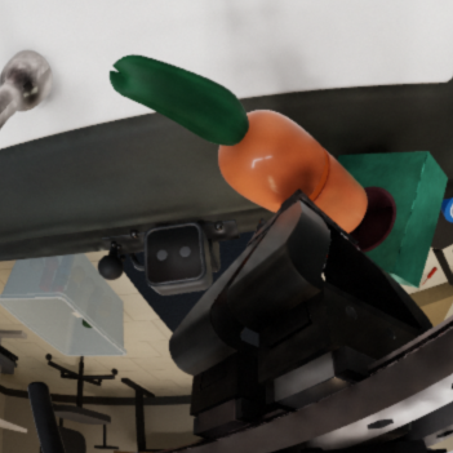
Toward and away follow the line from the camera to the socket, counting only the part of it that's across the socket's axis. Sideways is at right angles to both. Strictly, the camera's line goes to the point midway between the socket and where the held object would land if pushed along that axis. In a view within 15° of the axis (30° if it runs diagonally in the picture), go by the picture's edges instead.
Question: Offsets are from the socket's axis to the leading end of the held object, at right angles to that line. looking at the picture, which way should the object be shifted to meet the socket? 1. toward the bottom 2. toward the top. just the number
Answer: 2
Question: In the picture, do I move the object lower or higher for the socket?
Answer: Move it higher in the picture.
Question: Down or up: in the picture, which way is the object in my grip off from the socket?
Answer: down
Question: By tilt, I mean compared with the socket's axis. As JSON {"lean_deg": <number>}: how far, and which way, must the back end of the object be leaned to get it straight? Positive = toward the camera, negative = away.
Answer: {"lean_deg": -5}
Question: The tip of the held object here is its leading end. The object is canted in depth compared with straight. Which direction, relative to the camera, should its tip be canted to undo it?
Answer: Toward the camera
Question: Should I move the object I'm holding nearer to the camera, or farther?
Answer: I should move it nearer.
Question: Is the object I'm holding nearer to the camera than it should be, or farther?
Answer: It's farther than it should be.
